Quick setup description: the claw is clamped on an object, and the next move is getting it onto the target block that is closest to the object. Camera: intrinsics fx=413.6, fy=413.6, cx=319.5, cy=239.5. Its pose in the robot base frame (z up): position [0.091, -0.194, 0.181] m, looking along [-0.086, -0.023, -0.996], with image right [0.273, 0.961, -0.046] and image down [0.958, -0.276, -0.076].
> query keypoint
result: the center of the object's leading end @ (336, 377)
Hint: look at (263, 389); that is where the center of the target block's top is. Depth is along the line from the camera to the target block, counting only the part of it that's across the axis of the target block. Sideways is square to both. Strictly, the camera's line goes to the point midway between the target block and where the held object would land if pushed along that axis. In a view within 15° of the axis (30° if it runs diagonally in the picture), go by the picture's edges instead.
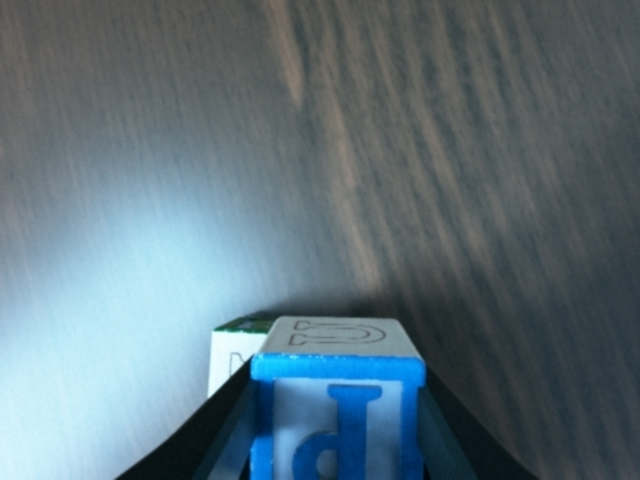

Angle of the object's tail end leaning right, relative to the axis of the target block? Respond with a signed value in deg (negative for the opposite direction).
+2
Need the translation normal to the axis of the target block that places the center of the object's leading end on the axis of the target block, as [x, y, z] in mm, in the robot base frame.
[-0.5, -20.3, 0.0]
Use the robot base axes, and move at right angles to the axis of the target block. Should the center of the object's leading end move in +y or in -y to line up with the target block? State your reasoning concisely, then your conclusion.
Move right ≈ -16.7 mm, along [0.59, 0.81, 0.00]
Move away from the camera ≈ 11.5 mm, along [0.81, -0.59, 0.00]
y: -16.7 × 0.81 + 11.5 × -0.59 = -20.3 mm
Final answer: -y
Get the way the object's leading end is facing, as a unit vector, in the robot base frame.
[-0.11, 0.03, -0.99]
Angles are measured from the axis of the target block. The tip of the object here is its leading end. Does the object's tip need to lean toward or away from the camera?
It needs to lean away from the camera.
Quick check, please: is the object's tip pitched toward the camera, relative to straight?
Yes
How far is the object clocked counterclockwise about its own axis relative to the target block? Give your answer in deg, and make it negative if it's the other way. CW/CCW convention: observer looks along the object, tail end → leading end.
+1
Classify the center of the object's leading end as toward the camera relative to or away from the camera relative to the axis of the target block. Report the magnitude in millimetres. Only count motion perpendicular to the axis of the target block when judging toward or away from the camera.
Toward, 11.5 mm
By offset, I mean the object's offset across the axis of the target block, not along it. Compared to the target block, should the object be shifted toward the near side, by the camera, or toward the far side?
Toward the far side, 11.5 mm.
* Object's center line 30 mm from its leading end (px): (336, 441)
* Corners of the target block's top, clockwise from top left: (211, 327), (322, 333), (317, 452), (203, 444)
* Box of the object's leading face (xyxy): [274, 315, 400, 440]
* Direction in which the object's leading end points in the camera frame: [0.04, -0.04, 1.00]
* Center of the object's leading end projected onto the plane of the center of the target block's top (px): (336, 370)
